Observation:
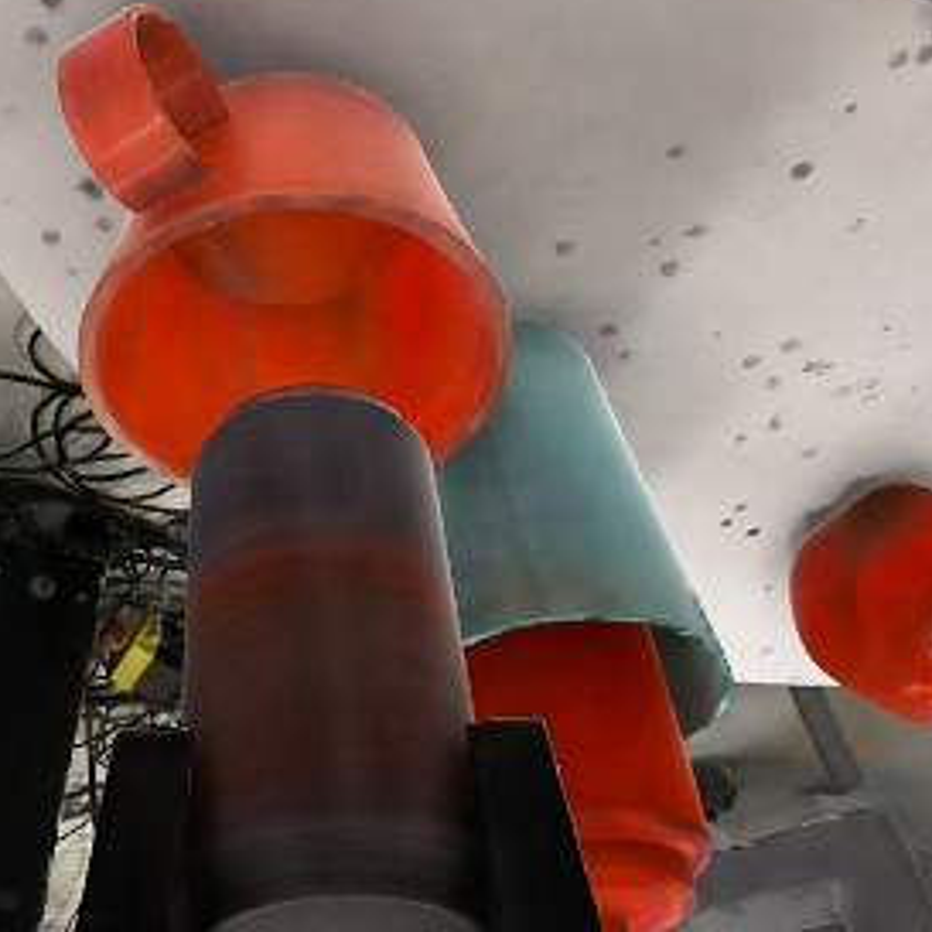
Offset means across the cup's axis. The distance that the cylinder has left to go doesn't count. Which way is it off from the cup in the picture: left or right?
Right
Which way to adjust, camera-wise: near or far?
Far.
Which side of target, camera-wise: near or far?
Near.
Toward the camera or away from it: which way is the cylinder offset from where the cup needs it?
Toward
